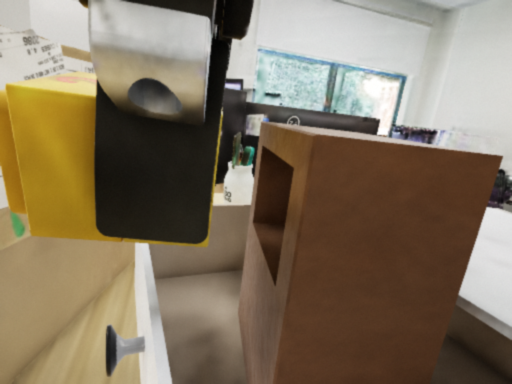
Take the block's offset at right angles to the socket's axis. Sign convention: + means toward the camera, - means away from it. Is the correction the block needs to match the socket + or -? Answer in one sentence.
The correction is -.
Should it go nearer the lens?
No
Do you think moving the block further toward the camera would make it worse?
Yes
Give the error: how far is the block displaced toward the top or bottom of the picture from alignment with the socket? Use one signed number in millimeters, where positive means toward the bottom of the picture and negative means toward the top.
-14 mm
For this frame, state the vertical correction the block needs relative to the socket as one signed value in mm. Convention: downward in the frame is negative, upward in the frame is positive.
-14 mm
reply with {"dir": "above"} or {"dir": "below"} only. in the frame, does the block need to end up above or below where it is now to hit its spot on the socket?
{"dir": "below"}
